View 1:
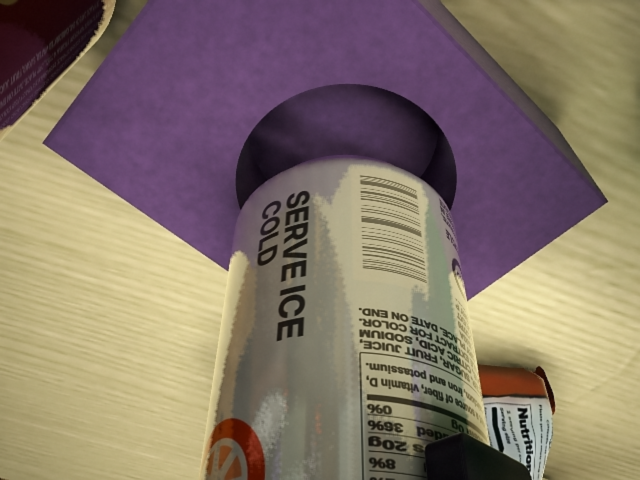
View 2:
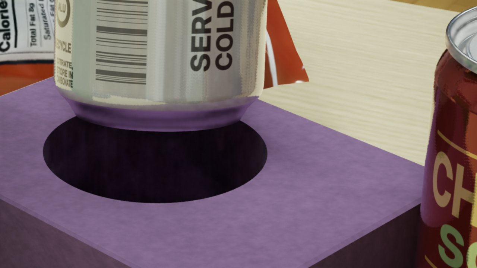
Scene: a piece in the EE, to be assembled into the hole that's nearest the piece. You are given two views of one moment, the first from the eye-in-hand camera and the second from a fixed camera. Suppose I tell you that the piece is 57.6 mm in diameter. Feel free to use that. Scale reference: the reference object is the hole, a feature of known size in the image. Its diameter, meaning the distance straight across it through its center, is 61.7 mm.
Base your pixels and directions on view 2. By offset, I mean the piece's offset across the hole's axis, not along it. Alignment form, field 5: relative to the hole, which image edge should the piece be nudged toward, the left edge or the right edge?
Left edge
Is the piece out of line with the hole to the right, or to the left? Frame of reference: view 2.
right
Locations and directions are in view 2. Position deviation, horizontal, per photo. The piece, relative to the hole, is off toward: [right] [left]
Right
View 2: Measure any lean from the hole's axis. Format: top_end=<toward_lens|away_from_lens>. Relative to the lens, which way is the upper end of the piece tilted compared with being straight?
top_end=away_from_lens
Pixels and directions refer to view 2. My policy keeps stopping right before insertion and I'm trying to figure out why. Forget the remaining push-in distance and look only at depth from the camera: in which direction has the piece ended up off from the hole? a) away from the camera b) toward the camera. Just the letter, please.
a
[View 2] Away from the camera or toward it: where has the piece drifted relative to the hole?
Away from it
